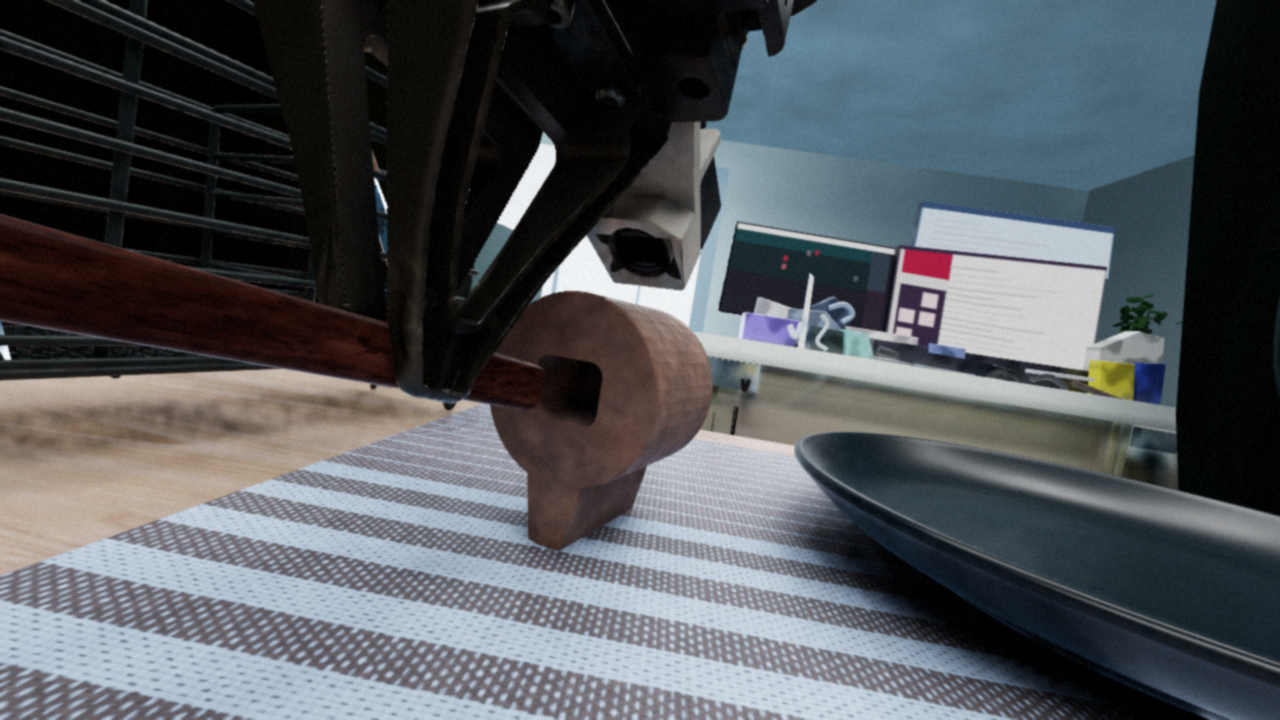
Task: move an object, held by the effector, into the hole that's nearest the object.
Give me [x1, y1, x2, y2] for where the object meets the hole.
[220, 230, 650, 660]
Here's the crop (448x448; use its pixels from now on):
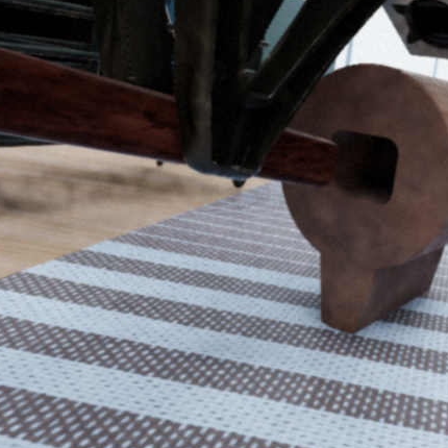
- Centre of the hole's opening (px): [360, 166]
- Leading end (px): [315, 161]
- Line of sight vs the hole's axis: 33°
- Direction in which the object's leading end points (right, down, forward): [0.38, 0.17, 0.91]
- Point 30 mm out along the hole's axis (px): [278, 173]
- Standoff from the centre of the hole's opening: 10.5 mm
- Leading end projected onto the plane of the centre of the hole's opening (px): [340, 160]
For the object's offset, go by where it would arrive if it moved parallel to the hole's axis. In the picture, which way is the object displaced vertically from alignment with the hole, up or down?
Up
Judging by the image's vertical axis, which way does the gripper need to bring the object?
Down
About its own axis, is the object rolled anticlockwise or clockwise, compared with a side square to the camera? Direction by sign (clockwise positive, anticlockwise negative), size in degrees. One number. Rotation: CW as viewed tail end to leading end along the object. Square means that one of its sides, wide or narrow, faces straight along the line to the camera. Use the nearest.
0
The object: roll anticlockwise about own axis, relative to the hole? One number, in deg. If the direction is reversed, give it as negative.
+1
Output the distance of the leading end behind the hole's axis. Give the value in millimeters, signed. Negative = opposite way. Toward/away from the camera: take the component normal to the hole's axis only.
+5.8
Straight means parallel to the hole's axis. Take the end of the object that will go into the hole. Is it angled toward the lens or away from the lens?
Away from the lens
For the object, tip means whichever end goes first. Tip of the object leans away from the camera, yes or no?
Yes
